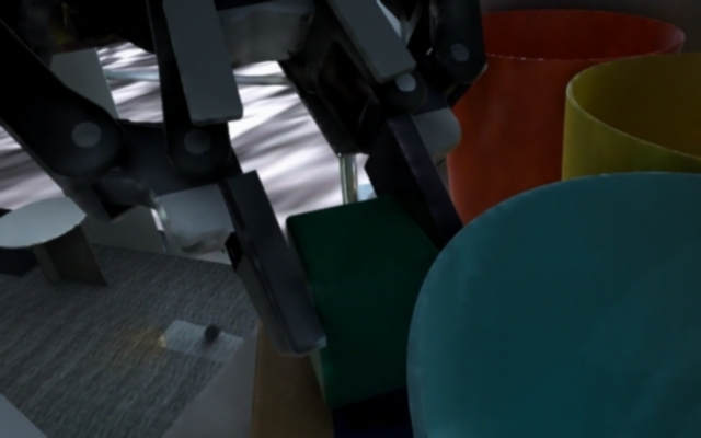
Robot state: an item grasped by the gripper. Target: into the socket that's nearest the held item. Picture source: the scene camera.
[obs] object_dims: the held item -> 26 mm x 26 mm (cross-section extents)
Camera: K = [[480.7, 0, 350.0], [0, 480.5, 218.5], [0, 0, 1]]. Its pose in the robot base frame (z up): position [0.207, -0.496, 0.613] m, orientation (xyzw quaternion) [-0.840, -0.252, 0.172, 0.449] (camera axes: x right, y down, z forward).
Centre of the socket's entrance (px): (398, 373)
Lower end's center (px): (364, 353)
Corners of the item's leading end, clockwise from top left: (300, 330), (393, 305), (435, 378), (327, 412)
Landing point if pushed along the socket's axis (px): (364, 359)
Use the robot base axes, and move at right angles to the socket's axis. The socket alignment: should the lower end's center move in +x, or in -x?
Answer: +x
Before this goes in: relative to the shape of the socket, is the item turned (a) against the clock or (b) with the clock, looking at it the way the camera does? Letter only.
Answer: a
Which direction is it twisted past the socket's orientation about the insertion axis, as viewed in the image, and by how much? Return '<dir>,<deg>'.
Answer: counterclockwise,12
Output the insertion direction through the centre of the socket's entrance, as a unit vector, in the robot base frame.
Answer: [0.00, 0.00, -1.00]
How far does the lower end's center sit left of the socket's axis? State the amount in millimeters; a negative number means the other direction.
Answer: 8.2
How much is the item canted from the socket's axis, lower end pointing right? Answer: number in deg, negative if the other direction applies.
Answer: -1
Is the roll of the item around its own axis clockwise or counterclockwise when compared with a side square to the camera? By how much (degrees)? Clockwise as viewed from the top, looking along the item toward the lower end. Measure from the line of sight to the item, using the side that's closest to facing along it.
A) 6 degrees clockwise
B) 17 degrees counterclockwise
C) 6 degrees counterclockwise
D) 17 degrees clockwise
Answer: B
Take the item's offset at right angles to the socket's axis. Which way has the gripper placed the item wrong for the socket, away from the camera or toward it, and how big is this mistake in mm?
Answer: Away from the camera, 4.6 mm.
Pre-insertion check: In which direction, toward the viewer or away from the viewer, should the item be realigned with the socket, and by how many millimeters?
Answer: Toward the viewer, 4.6 mm
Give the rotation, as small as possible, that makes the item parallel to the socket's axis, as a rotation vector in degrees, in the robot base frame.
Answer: [0, -1, 0]
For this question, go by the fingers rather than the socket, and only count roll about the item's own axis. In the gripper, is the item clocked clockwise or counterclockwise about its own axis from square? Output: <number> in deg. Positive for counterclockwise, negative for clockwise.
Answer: -10
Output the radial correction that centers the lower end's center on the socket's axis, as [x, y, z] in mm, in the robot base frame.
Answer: [9.4, 0.8, 0.0]
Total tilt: 1 degree
